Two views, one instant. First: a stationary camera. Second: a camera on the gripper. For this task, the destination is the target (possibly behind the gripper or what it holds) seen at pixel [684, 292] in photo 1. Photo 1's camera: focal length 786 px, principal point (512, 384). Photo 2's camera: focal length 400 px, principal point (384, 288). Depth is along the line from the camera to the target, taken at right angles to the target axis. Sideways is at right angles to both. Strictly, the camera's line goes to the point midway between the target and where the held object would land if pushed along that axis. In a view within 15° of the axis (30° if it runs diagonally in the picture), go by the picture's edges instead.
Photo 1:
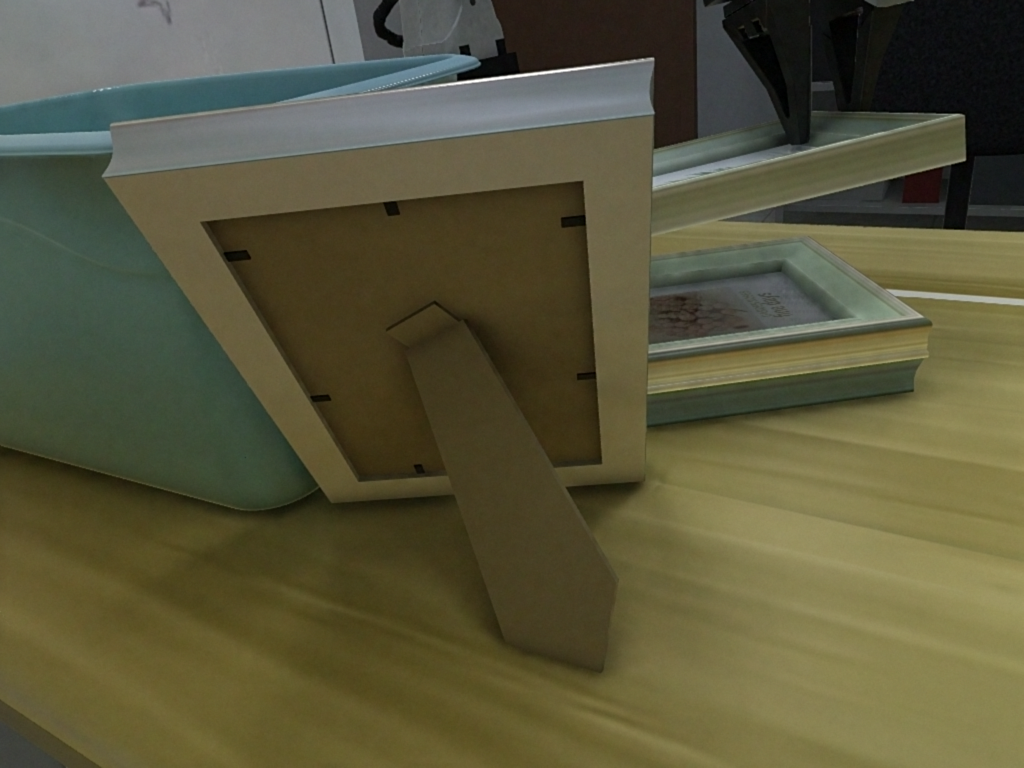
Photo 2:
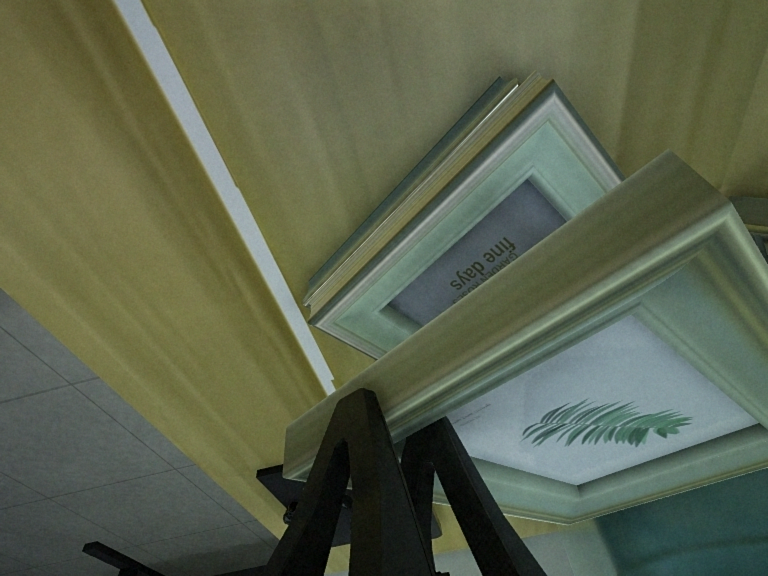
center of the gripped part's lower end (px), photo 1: (694, 195)
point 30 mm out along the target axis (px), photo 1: (683, 238)
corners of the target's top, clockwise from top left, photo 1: (503, 274), (808, 234), (930, 317), (517, 371)
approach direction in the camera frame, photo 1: [0.12, 0.89, 0.45]
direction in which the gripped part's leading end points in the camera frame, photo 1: [0.22, 0.91, 0.34]
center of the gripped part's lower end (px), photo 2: (581, 409)
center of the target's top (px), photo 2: (540, 328)
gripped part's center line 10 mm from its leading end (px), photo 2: (592, 432)
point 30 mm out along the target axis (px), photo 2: (565, 374)
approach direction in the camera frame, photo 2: [-0.09, -0.62, 0.78]
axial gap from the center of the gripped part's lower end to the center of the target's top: 5.2 cm
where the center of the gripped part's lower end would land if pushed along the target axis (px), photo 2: (533, 323)
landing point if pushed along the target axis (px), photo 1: (695, 291)

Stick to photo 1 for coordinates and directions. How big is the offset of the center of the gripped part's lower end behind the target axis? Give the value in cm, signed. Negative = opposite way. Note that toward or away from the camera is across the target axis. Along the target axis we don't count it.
+0.1

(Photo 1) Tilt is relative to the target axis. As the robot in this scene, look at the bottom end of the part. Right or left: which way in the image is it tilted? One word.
right

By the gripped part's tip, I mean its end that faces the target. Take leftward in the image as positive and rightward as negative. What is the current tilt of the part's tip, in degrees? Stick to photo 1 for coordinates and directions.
-7°

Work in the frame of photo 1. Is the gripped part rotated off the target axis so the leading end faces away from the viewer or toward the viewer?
toward

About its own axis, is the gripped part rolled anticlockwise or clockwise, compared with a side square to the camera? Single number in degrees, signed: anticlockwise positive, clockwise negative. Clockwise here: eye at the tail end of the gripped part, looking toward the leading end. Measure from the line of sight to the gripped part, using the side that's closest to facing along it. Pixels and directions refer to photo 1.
+16

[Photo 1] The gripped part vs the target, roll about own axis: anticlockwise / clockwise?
anticlockwise

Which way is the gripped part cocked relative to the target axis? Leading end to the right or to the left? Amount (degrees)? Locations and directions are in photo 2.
5° right

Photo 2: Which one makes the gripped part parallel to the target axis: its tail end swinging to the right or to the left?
right
